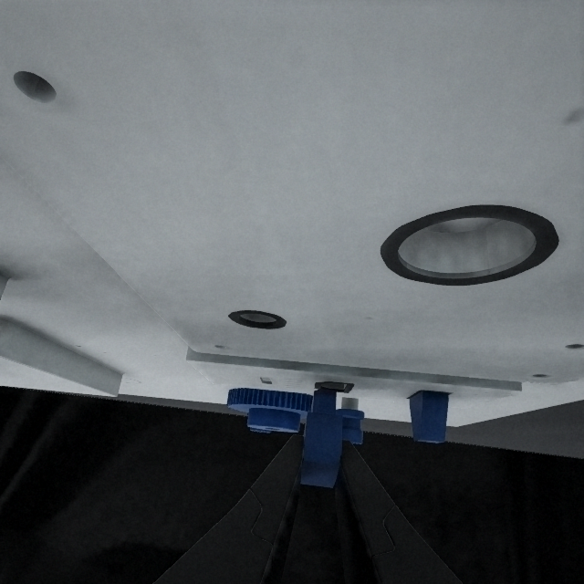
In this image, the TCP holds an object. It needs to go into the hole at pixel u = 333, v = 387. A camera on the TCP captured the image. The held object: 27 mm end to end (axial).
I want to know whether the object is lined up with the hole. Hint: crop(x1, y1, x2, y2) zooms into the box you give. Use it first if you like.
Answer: crop(250, 330, 440, 520)
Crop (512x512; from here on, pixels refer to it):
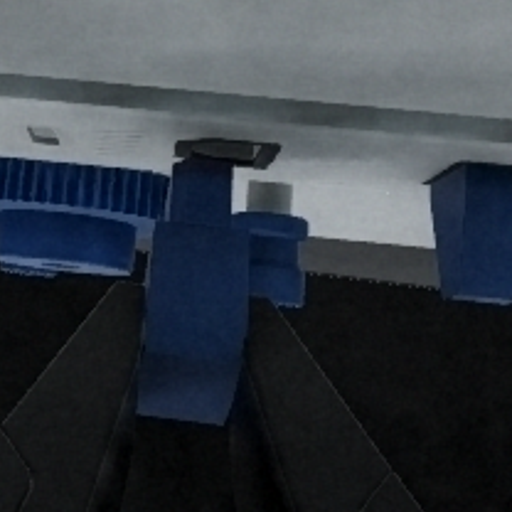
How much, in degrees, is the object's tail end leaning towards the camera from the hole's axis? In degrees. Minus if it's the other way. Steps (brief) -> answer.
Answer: If it were straight, the object would be seen about 82° from end-on
It's seen about 61° from end-on
Its tail end leans 82 - 61 = 21° closer to the camera, so its leading end points farther from the camera
Answer: 21
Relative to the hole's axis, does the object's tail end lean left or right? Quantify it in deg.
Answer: right, 1°
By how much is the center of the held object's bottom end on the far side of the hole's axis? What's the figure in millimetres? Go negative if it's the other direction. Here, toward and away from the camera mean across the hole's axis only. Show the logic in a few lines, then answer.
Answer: Leading end at [196, 189], hole at [224, 153]
Gap along the axis ≈ 7.0 mm
Pushed straight in, it lands at [200, 138]
Its miss has a component of 12.6 px closer to the camera
Scale that way ≈ 1.21 px/mm
Offset = 12.6 / 1.21 = 10.4 mm
Answer: -10.4
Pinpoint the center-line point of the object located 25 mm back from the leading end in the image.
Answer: [187, 374]
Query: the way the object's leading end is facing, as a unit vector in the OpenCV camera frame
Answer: [0.10, -0.72, 0.68]
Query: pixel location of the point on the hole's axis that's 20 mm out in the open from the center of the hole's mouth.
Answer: [216, 295]
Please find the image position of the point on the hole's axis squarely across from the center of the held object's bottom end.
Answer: [222, 201]
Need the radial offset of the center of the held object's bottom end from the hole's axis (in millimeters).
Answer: 11.1 mm
